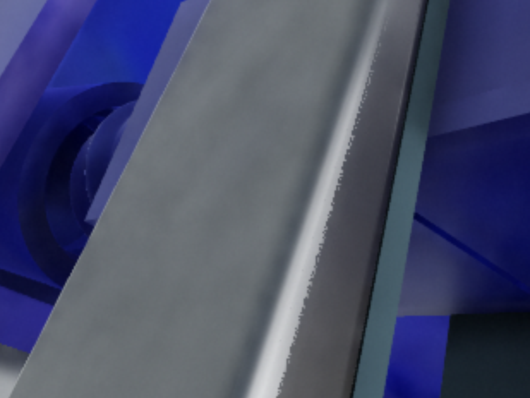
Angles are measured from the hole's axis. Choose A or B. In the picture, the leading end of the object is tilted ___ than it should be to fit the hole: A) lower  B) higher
A
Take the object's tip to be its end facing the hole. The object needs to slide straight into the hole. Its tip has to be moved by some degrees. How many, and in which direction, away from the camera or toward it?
3 degrees, toward the camera.
